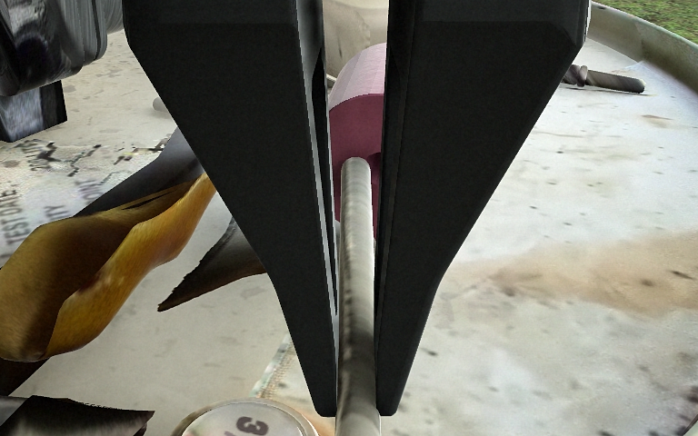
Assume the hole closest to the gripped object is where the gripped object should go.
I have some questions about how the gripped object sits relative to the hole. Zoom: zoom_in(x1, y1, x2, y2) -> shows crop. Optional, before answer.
zoom_in(300, 110, 430, 240)
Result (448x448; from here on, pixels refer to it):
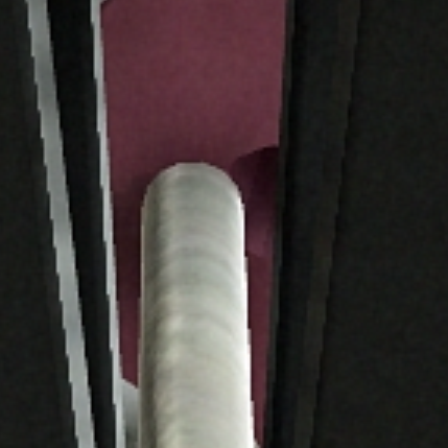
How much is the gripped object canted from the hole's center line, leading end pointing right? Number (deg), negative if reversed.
-7
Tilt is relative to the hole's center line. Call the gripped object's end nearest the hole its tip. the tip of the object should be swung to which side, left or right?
right
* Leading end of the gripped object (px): (193, 198)
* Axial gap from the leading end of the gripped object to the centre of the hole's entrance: 0.0006 m
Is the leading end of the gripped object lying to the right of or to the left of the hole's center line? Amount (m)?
Left, 0.0065 m
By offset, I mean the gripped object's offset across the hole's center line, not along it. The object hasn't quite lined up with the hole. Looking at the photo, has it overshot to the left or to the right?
It has overshot to the left.
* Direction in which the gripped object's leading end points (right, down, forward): [0.03, -0.53, 0.85]
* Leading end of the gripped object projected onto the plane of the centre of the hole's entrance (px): (194, 194)
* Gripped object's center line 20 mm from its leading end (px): (185, 333)
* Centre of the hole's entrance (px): (280, 202)
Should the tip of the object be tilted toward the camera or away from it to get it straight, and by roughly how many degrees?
Away from the camera, 3°
